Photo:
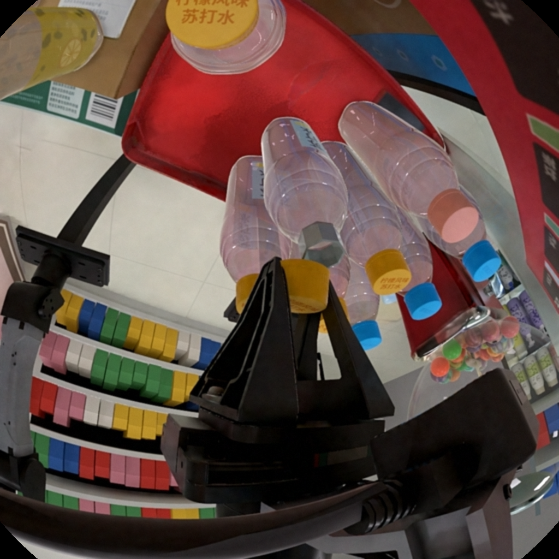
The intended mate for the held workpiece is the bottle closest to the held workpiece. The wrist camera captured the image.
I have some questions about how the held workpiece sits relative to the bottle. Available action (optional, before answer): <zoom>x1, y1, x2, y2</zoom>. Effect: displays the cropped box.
<zoom>210, 180, 380, 350</zoom>
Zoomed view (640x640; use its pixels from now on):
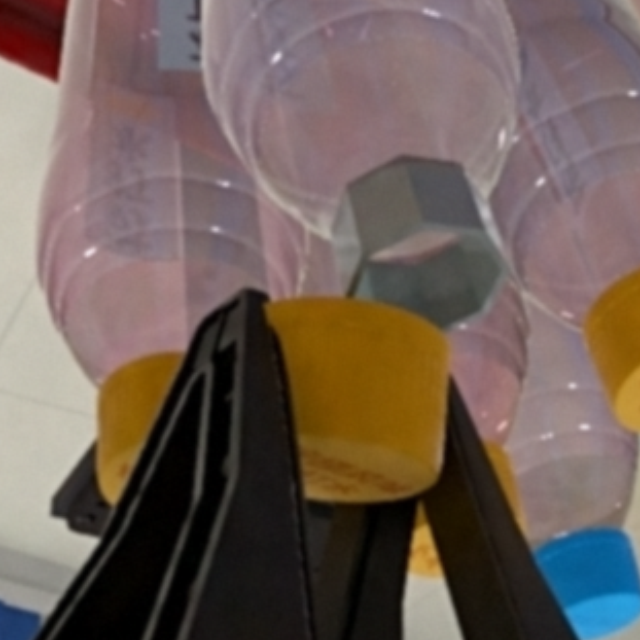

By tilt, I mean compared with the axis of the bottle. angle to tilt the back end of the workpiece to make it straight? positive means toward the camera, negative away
+14°

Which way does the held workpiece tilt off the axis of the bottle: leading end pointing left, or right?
Right

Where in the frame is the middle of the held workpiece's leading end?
[340, 346]

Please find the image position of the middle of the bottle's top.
[428, 285]

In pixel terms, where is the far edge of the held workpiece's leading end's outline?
[361, 387]

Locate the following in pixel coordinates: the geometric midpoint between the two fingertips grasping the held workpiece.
[327, 355]

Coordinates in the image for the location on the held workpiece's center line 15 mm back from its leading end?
[330, 446]

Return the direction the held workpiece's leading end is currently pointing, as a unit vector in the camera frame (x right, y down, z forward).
[0.12, -0.92, 0.36]

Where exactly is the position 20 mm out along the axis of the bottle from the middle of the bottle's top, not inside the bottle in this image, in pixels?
[456, 389]

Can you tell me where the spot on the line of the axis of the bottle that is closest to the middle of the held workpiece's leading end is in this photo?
[442, 337]

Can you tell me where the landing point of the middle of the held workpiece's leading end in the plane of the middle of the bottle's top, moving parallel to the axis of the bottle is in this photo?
[330, 292]
